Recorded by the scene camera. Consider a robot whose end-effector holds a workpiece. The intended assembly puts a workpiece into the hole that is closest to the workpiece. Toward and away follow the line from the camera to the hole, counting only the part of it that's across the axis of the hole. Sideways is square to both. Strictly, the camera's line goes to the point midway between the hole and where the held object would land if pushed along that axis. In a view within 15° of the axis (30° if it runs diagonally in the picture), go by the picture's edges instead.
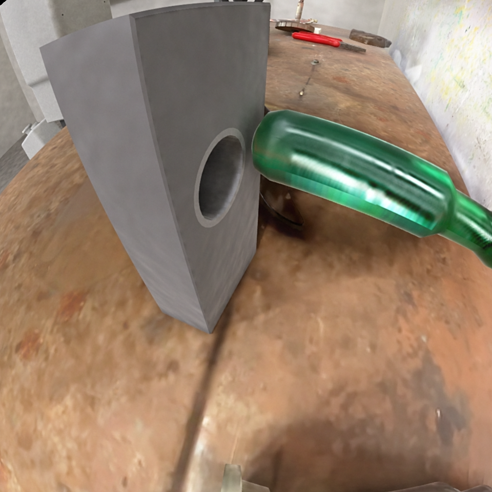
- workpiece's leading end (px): (256, 138)
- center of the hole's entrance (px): (222, 178)
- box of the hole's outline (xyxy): [198, 135, 242, 220]
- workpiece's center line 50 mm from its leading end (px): (411, 192)
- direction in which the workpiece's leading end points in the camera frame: [-0.92, -0.36, 0.13]
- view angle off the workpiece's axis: 72°
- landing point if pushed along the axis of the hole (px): (247, 136)
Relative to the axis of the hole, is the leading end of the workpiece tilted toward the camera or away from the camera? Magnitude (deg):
toward, 1°
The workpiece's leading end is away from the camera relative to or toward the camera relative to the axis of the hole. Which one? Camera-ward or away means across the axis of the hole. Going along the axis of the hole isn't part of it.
away
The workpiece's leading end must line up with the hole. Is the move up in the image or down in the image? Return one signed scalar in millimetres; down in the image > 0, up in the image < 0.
+14
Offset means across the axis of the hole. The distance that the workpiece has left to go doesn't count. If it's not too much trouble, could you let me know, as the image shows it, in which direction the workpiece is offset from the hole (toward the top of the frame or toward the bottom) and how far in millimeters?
Toward the top of the frame, 14 mm
